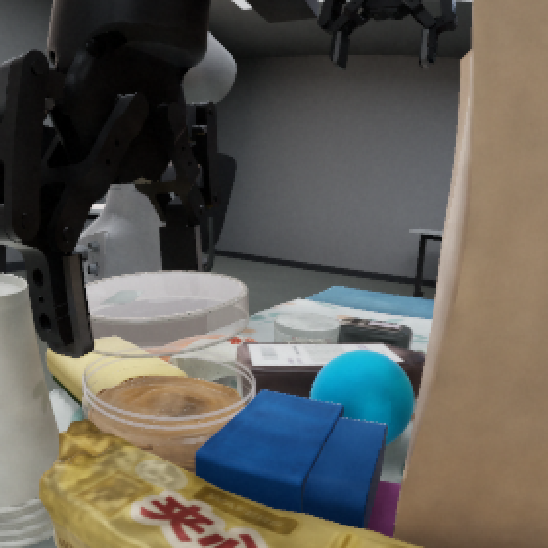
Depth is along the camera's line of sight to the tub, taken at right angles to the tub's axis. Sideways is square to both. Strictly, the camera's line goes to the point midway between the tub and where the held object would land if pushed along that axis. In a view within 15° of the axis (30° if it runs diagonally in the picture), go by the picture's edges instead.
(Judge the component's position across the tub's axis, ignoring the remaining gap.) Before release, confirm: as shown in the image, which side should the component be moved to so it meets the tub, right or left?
Right

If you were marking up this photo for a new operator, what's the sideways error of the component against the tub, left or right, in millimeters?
Left, 4.6 mm

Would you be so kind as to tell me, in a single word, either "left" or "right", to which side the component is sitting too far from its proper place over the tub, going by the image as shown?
left

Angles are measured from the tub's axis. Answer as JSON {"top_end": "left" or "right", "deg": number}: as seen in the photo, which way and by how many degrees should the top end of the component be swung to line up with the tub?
{"top_end": "right", "deg": 7}
